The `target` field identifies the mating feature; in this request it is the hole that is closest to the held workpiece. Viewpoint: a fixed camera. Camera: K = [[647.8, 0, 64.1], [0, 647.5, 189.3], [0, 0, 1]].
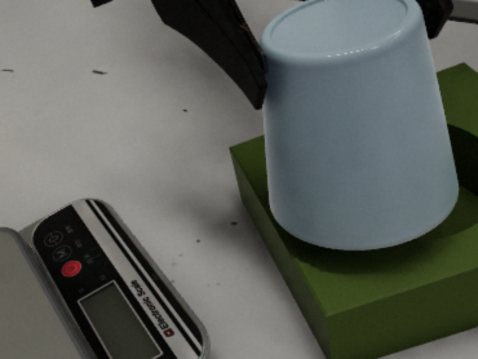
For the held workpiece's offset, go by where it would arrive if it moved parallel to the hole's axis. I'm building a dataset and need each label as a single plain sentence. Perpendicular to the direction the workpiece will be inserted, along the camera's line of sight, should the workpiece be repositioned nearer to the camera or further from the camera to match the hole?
It should be repositioned further from the camera.
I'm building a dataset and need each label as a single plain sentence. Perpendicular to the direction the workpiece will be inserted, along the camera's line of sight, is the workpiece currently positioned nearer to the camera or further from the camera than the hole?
It is positioned nearer to the camera.
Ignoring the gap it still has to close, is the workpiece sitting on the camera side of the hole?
Yes
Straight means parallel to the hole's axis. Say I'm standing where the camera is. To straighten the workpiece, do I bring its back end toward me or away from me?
Toward
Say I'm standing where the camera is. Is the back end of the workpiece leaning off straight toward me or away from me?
Away
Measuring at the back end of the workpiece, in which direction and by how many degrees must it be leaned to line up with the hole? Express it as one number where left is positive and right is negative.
-2.6°
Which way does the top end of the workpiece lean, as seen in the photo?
Left
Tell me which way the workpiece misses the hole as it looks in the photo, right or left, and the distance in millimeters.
Left, 16.6 millimeters
